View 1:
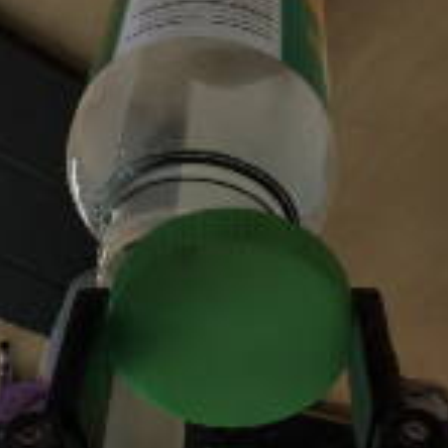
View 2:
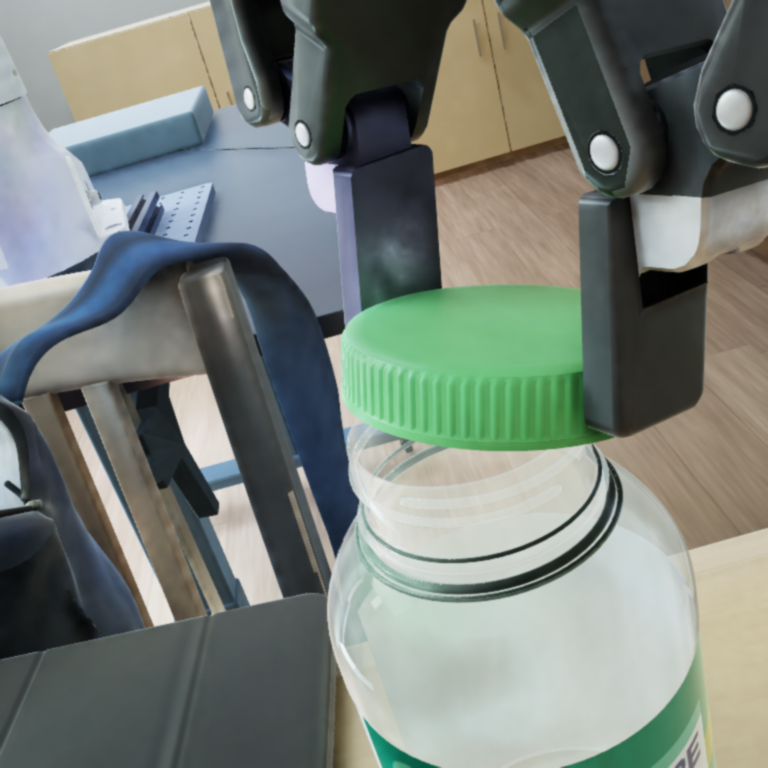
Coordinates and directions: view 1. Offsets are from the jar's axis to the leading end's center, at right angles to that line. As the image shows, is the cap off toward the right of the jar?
Yes
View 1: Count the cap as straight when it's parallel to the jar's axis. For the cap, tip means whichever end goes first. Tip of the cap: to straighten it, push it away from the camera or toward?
Toward
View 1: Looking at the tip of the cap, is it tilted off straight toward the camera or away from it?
Away
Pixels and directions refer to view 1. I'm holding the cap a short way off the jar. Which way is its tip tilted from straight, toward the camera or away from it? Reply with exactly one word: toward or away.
away
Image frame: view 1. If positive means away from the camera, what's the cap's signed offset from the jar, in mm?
-3.9 mm
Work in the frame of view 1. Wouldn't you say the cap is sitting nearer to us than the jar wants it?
Yes
